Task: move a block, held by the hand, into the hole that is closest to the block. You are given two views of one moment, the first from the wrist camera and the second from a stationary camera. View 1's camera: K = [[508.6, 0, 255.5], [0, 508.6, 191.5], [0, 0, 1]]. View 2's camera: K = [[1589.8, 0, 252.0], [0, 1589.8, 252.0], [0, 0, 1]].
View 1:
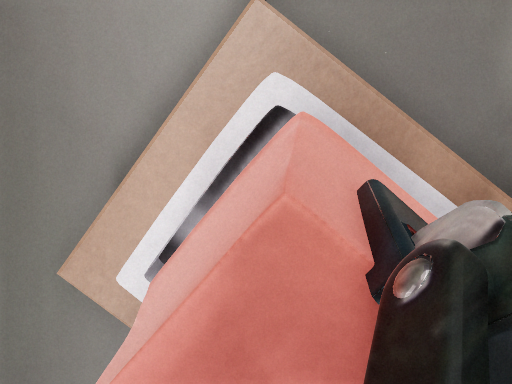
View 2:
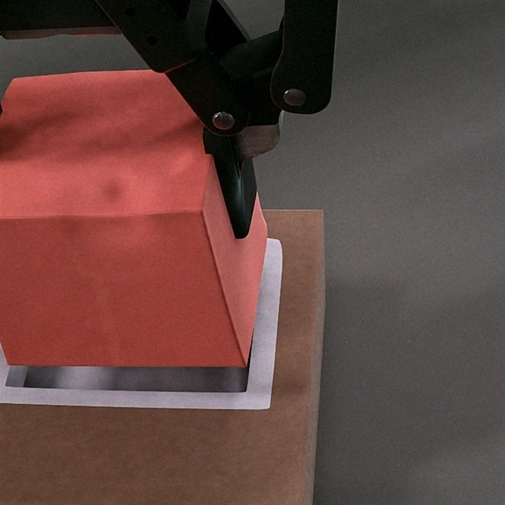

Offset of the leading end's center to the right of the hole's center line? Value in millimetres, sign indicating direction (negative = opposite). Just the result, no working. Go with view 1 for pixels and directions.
4.8
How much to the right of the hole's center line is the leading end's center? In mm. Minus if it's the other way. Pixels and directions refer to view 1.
4.8
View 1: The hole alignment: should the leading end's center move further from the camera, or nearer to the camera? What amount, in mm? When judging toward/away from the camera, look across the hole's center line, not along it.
0.3 mm further
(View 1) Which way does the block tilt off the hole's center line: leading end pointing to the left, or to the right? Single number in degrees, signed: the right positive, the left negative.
1
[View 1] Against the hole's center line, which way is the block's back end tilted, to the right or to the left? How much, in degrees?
1 degree left
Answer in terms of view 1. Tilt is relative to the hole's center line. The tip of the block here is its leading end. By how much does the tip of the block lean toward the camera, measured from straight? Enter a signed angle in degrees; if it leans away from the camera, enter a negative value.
5°
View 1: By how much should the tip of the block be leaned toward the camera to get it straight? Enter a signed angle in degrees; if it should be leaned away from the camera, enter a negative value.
-5°
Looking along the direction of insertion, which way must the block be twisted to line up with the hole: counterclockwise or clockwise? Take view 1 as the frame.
counterclockwise
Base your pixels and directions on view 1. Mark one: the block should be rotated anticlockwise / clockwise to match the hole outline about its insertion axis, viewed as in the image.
anticlockwise
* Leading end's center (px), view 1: (307, 272)
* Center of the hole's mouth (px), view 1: (290, 257)
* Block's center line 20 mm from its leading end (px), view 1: (306, 312)
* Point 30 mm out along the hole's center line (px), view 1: (286, 302)
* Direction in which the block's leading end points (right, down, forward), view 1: [0.11, -0.29, 0.95]
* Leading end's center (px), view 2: (144, 292)
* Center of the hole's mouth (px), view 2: (139, 315)
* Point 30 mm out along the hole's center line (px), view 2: (129, 232)
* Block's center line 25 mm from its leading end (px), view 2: (129, 223)
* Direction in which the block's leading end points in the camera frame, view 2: [0.12, 0.76, 0.64]
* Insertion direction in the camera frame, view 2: [0.05, 0.78, 0.62]
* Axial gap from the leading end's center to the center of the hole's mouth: 11.7 mm
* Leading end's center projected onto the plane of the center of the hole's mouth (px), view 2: (148, 324)
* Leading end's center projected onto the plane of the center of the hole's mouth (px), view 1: (307, 257)
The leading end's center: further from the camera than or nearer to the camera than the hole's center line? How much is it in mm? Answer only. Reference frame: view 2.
4.2 mm nearer
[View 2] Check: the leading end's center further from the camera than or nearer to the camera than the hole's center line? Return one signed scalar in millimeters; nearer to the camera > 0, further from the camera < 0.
4.2
